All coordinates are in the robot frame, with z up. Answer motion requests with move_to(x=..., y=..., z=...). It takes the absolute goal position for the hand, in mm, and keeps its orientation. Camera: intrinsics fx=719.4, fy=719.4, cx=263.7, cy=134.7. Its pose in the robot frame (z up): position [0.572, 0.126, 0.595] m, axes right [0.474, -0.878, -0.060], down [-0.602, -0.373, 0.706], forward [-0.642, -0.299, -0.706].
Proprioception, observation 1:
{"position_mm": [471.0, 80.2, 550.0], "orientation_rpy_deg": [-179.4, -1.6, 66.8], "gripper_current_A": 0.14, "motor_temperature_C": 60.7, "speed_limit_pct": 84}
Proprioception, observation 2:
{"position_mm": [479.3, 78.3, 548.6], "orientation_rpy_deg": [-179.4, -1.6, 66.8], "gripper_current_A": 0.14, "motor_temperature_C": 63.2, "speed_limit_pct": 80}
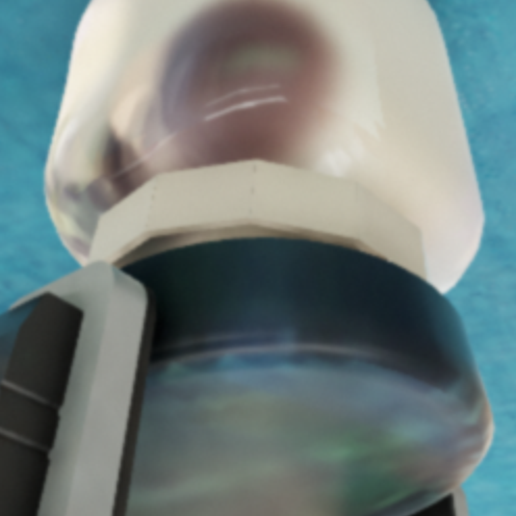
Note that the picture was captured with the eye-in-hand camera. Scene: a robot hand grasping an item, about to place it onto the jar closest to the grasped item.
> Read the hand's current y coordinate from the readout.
78.3

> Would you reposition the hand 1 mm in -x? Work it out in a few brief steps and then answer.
Now at [479.3, 78.3, 548.6]
Move by [-1.0, 0.0, 0.0]
x: 479.3 - 1.0 = 478.3
y: 78.3 + 0.0 = 78.3
z: 548.6 + 0.0 = 548.6
Answer: move_to(x=478.3, y=78.3, z=548.6)

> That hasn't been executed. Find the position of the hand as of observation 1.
[471.0, 80.2, 550.0]

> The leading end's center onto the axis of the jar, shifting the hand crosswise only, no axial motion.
move_to(x=474.8, y=75.6, z=548.6)
